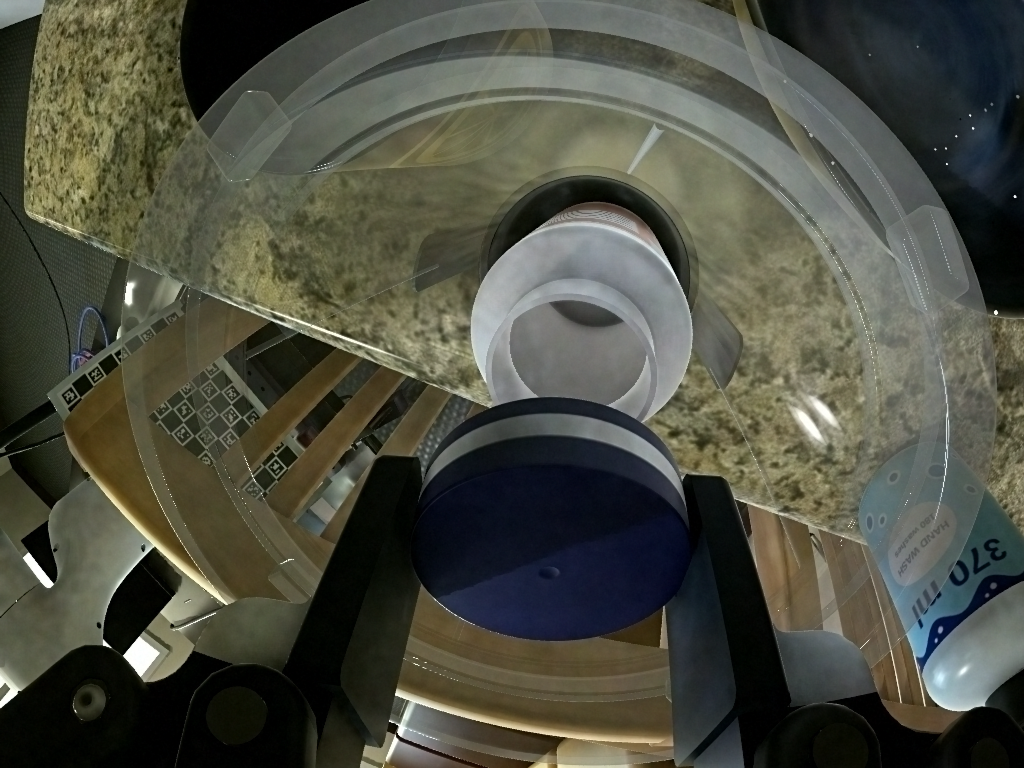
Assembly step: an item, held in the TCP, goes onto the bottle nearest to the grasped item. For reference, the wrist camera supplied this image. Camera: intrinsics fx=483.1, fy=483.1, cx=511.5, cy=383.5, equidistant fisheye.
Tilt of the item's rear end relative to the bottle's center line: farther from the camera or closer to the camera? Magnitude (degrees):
3.7° farther
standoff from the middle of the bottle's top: 21.5 mm

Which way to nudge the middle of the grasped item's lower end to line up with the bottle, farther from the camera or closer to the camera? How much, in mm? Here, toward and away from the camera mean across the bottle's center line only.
11.6 mm closer

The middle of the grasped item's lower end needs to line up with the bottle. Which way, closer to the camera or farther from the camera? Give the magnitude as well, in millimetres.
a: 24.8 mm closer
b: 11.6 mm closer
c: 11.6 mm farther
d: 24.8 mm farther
b
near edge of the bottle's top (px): (588, 294)
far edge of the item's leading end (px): (531, 579)
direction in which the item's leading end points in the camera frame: [0.09, -0.50, 0.86]

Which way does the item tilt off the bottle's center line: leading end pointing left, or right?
left

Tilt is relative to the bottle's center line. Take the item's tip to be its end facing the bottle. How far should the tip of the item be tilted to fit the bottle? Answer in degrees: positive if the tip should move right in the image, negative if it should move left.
+7.6°
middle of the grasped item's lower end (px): (552, 504)
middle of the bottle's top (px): (569, 378)
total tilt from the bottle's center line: 8.4°
